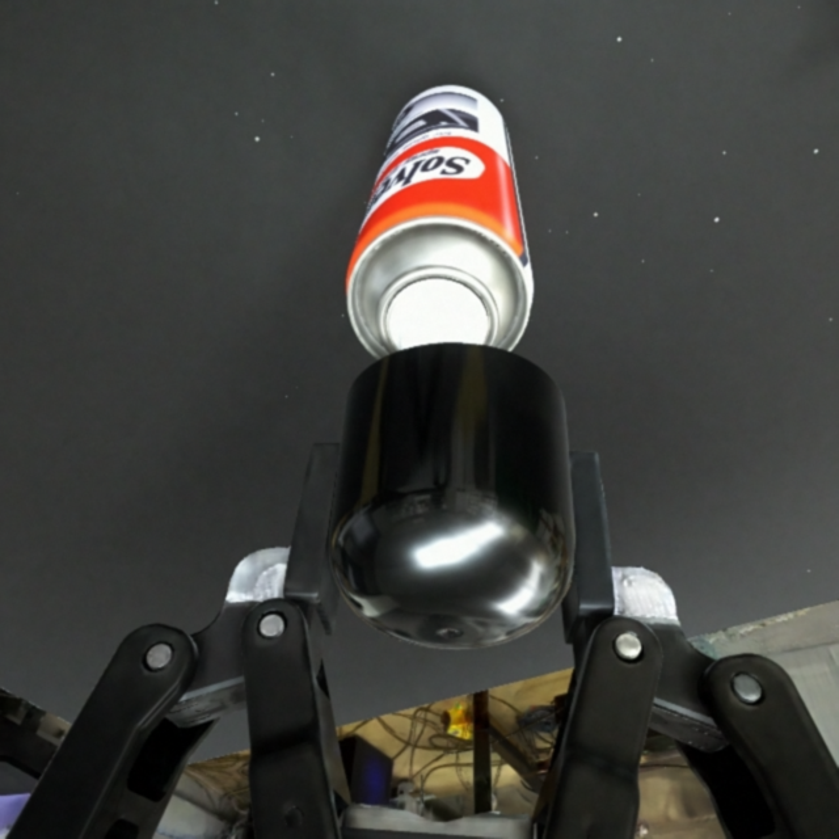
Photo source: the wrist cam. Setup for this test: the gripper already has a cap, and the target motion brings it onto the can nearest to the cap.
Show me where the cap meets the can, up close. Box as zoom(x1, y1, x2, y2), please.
zoom(230, 240, 680, 690)
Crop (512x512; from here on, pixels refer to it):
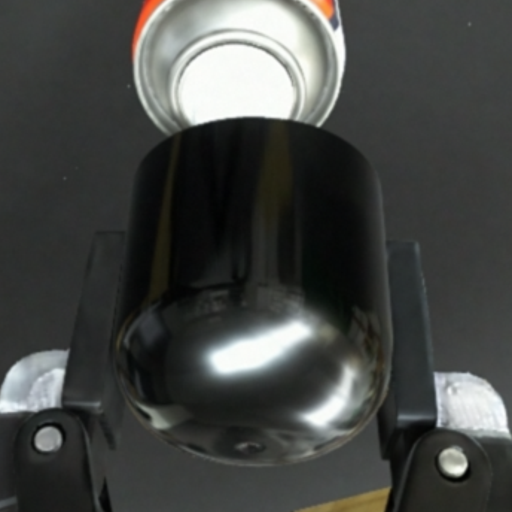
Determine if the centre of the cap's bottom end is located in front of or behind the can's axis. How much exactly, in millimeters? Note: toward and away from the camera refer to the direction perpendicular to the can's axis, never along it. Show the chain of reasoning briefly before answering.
Leading end at x=254, y=202, can at x=232, y=130
Gap along the axis ≈ 11.1 mm
Pushed straight on, it lands at x=255, y=170
Its miss has a component of 39.4 px away from the viewer
Scale that way ≈ 3.72 px/mm
Offset = 39.4 / 3.72 = 10.6 mm
Final answer: Behind, 10.6 mm
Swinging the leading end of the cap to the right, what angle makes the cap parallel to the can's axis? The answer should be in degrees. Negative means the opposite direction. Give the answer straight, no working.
1
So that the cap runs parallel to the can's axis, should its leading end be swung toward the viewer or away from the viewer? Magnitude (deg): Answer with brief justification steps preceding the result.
If it were straight, the cap would be seen about 39° from end-on
It's seen about 53° from end-on
Its rear end leans 53 - 39 = 14° away from the viewer, so its leading end points toward the viewer
Final answer: Away, 14 degrees
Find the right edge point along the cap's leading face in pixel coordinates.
x=379, y=206
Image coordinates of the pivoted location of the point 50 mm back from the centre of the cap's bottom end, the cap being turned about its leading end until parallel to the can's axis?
x=249, y=399
